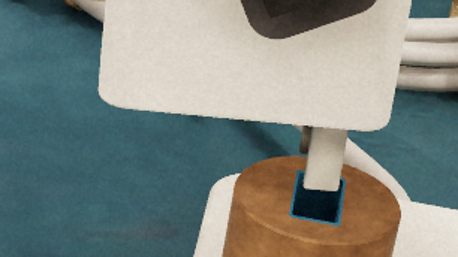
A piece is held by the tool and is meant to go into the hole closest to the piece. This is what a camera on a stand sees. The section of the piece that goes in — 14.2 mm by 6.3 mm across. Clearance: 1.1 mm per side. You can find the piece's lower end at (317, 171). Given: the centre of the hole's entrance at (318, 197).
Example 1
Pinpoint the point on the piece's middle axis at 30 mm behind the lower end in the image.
(343, 20)
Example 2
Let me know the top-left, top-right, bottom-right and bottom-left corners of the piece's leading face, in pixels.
(298, 150), (332, 153), (338, 192), (302, 189)
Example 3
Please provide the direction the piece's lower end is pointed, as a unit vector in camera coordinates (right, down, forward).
[-0.10, 0.85, 0.52]
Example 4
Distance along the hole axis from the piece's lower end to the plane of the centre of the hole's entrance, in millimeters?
6.5 mm
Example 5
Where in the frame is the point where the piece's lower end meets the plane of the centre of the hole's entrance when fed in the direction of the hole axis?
(311, 202)
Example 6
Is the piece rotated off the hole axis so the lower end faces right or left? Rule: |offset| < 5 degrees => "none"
none
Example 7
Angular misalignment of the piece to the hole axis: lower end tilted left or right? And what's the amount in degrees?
right, 2 degrees
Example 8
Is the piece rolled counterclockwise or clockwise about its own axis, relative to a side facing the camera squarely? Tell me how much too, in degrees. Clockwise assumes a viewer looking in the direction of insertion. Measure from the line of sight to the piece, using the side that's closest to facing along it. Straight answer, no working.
counterclockwise, 8 degrees
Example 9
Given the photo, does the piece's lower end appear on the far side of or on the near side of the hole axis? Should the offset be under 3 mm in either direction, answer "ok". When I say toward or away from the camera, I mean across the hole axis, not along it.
ok
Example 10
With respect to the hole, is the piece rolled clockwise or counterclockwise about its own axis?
counterclockwise
